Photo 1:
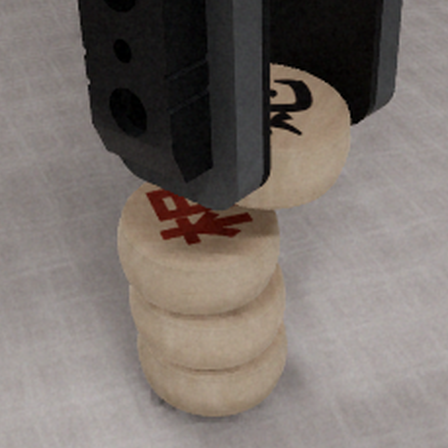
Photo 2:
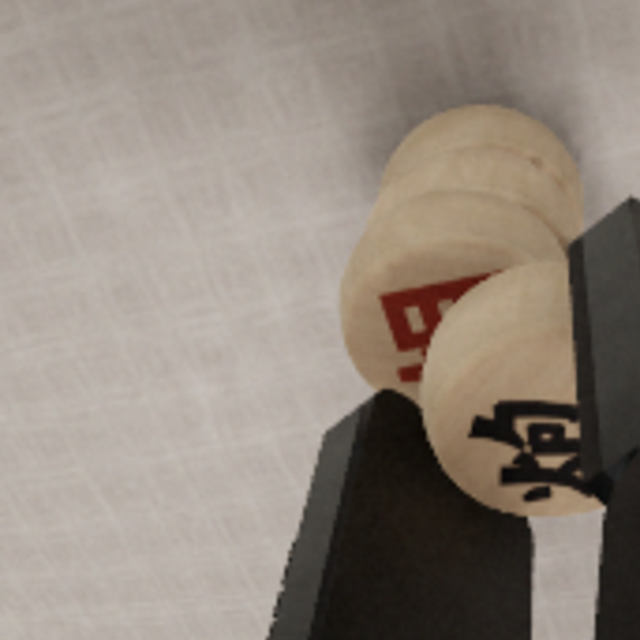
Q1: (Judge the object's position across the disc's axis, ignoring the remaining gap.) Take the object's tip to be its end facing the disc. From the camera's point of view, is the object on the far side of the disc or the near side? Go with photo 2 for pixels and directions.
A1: The near side

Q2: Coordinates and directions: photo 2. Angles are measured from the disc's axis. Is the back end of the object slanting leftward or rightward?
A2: It slants rightward.

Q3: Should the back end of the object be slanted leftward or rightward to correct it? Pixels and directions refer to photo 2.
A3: It should be slanted leftward.

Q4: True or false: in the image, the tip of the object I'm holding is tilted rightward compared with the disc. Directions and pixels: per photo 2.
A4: False

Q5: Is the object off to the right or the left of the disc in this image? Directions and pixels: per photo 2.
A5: The right
